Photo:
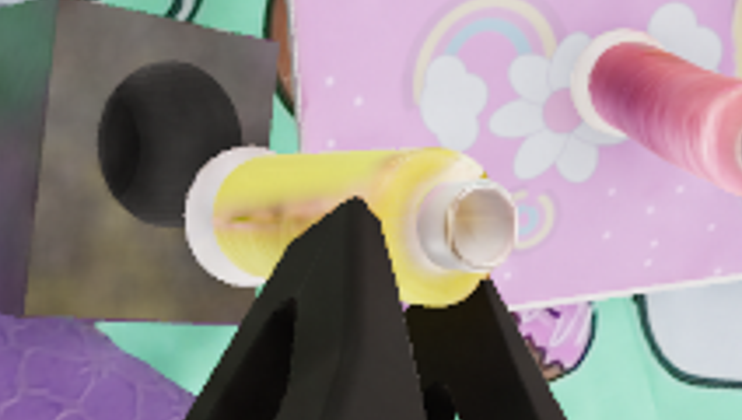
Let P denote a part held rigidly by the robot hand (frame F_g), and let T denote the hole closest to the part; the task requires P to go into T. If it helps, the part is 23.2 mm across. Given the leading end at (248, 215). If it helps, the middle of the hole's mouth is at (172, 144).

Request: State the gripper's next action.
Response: Swing the part's rear end 10° further from the camera, pivoting on its leading end. Move the part 12 mm toward the top of the picture and 13 mm nearer to the camera. Then guide it straight in.
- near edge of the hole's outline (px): (97, 141)
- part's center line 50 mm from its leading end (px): (419, 225)
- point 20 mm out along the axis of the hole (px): (244, 141)
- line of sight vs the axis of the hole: 32°
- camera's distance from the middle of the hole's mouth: 18.4 cm
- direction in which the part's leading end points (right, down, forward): [-0.44, 0.05, 0.90]
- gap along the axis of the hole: 3 mm
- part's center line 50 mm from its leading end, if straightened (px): (472, 228)
